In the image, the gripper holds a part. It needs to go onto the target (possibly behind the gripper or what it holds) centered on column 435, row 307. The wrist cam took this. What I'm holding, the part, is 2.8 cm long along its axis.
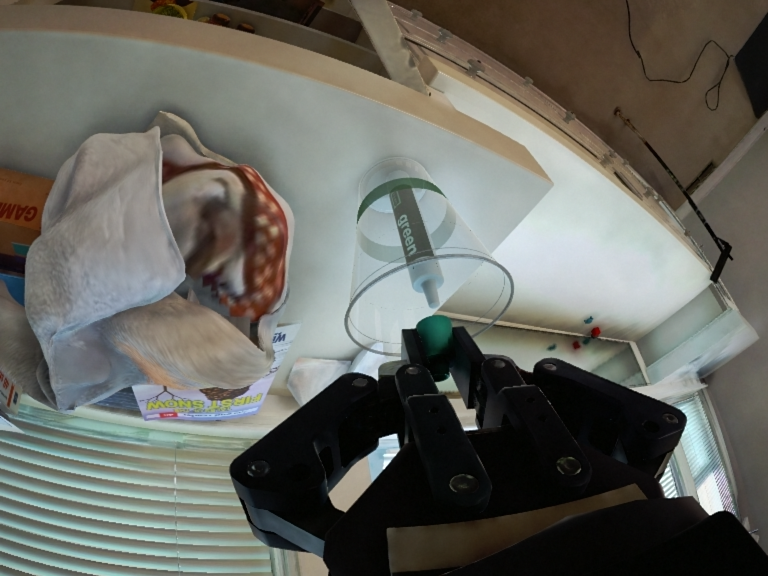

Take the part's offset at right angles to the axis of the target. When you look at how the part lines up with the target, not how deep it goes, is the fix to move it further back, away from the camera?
Yes
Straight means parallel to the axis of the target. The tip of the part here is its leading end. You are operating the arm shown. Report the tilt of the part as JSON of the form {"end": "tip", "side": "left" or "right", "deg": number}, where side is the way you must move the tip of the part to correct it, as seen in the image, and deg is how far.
{"end": "tip", "side": "left", "deg": 8}
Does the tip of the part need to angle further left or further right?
Further left
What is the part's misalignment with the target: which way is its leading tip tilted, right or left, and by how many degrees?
Right, 8 degrees
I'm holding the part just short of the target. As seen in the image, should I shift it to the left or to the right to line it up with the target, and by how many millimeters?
To the right, 3.2 mm
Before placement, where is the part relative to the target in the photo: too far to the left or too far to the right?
It's too far to the left.
